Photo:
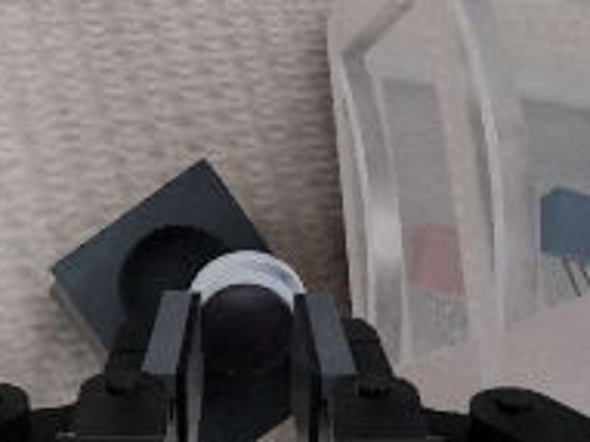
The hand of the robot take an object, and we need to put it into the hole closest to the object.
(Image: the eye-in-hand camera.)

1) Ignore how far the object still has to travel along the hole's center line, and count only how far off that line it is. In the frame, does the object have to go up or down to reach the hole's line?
It has to go up in the frame.
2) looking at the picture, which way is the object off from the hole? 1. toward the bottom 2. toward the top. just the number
1
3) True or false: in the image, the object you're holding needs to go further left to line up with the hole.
True
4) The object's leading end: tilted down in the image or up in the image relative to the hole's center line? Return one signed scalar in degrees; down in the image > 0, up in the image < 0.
-20
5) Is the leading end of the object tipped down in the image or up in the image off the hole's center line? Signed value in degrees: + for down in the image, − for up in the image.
-20
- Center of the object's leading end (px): x=247, y=303
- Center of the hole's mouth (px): x=180, y=287
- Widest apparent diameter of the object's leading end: 119 px
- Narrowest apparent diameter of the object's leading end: 104 px
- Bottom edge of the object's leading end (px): x=247, y=354
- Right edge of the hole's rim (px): x=242, y=287
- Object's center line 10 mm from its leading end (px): x=247, y=328
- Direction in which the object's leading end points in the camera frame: [-0.01, -0.23, 0.97]
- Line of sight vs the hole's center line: 7 degrees
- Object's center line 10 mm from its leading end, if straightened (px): x=247, y=310
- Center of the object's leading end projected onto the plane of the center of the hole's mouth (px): x=246, y=297
